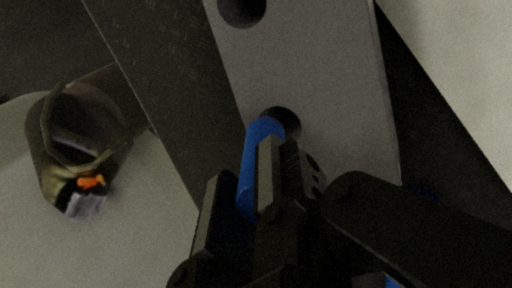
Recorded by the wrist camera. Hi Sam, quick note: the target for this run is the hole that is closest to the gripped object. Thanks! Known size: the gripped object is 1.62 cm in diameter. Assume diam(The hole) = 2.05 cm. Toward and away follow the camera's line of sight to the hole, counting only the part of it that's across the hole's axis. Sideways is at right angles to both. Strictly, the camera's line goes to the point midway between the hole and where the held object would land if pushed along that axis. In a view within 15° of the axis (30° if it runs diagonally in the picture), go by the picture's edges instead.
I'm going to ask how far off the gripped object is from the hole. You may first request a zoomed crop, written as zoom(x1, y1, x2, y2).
zoom(220, 80, 320, 180)
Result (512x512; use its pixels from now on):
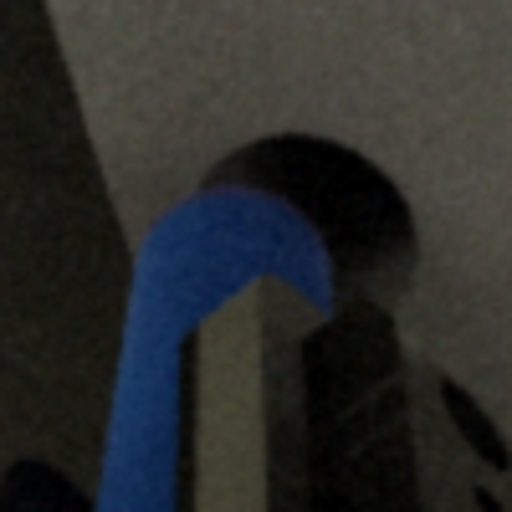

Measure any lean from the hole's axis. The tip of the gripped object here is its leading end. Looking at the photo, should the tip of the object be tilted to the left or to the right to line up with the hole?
To the right.

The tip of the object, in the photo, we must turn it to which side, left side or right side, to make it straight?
right
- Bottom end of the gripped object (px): (232, 271)
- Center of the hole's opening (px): (301, 243)
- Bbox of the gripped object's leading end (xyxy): [136, 183, 330, 356]
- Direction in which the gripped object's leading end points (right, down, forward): [0.05, -0.48, 0.87]
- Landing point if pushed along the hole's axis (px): (262, 220)
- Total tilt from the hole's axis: 13°
